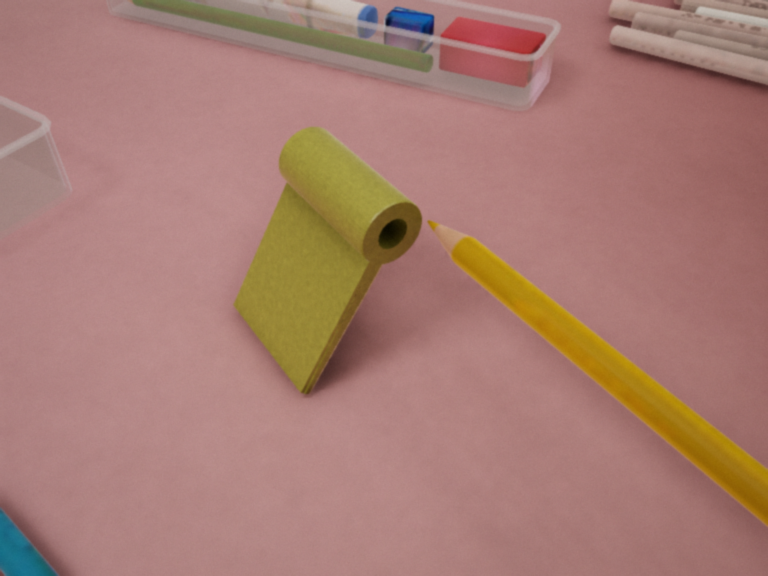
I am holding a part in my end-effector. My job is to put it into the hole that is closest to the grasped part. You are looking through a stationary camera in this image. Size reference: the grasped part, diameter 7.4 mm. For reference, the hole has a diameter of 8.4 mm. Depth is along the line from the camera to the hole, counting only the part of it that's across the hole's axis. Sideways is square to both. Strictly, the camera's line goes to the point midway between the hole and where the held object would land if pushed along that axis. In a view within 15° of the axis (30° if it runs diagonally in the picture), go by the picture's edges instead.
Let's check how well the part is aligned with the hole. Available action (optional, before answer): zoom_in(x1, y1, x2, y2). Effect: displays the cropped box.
zoom_in(360, 160, 510, 310)
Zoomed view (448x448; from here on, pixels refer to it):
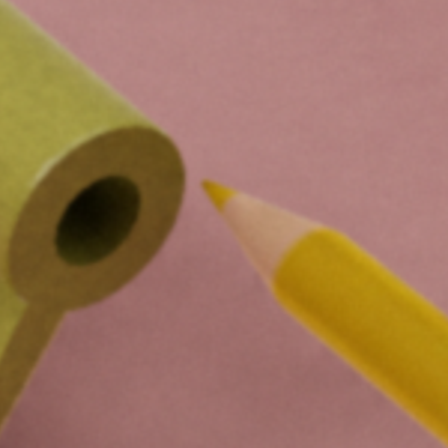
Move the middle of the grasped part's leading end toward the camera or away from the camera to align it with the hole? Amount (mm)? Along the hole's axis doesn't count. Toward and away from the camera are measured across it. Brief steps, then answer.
Leading end at (204, 183), hole at (98, 221)
Gap along the axis ≈ 0.3 mm
Pushed straight in, it lands at (202, 181)
Its miss has a component of 52.0 px away from the camera
Scale that way ≈ 7.66 px/mm
Offset = 52.0 / 7.66 = 6.8 mm
So: Toward, 6.8 mm
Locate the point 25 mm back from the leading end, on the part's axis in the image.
(410, 350)
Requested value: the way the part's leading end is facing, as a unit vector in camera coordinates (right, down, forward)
[-0.58, -0.56, 0.59]
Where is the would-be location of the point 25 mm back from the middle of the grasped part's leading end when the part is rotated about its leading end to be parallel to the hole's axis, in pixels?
(407, 354)
